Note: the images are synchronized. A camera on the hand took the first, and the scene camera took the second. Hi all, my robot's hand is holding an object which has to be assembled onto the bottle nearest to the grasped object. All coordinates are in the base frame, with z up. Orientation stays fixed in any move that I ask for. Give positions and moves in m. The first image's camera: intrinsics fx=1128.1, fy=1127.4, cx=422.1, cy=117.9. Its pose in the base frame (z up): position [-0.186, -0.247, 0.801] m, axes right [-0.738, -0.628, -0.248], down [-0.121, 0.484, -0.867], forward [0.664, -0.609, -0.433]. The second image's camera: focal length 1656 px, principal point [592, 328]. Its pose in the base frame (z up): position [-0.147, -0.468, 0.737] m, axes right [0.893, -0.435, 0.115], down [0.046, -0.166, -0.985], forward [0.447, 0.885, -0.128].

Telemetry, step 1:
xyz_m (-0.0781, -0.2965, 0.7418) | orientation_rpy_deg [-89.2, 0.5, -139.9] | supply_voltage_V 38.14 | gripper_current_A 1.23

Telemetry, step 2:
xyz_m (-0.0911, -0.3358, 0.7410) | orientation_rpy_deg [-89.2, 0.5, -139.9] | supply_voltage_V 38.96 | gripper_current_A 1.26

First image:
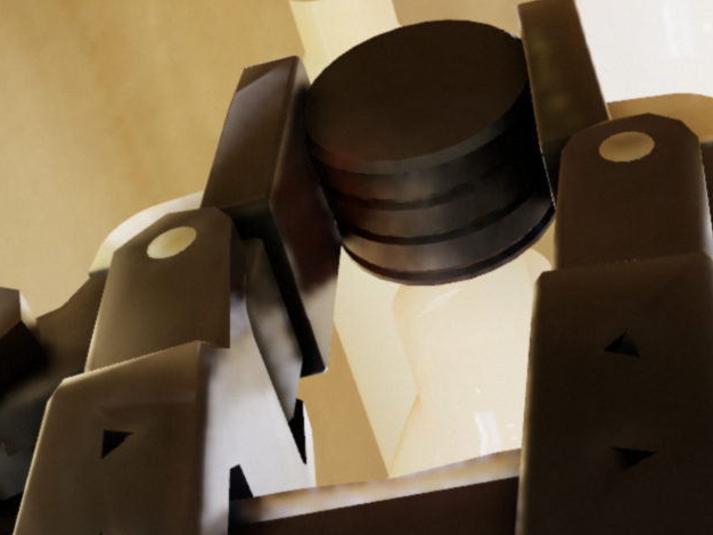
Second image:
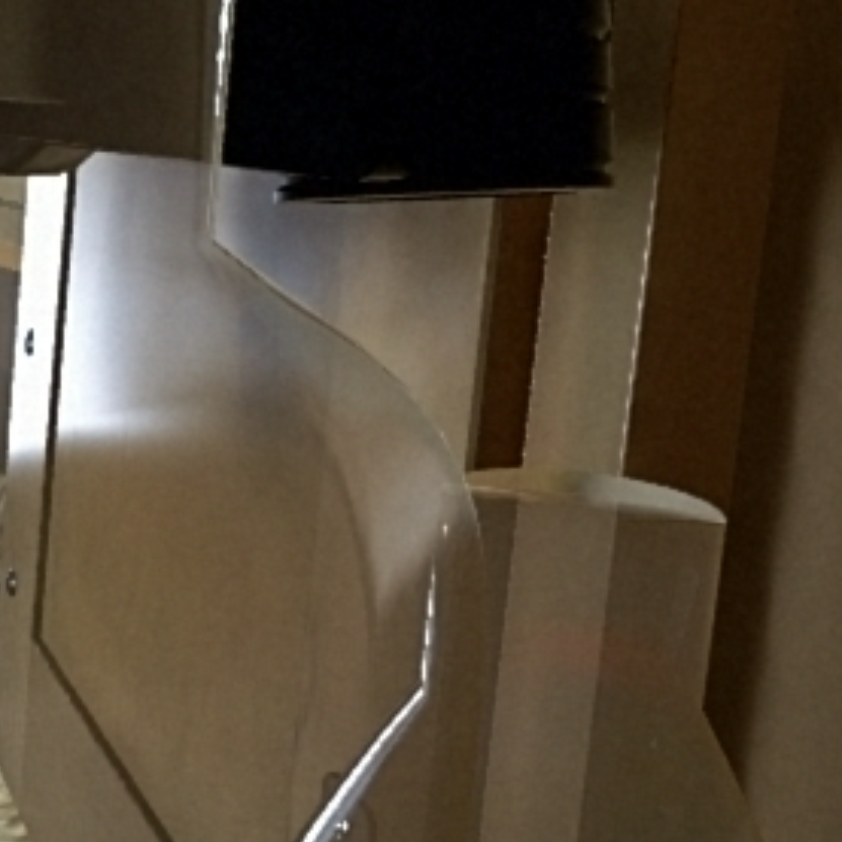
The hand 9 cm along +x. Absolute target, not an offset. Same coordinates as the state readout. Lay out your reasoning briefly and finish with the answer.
Now at (-0.0911, -0.3358, 0.7410)
Move by (0.0900, 0.0000, 0.0000)
x: -0.0911 + 0.0900 = -0.0011
y: -0.3358 + 0.0000 = -0.3358
z: 0.7410 + 0.0000 = 0.7410
Answer: (-0.0011, -0.3358, 0.7410)
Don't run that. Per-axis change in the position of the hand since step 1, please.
(-0.0130, -0.0393, -0.0008)
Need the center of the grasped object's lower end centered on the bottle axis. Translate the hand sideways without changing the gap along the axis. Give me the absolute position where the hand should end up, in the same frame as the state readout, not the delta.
(-0.0796, -0.3460, 0.7410)
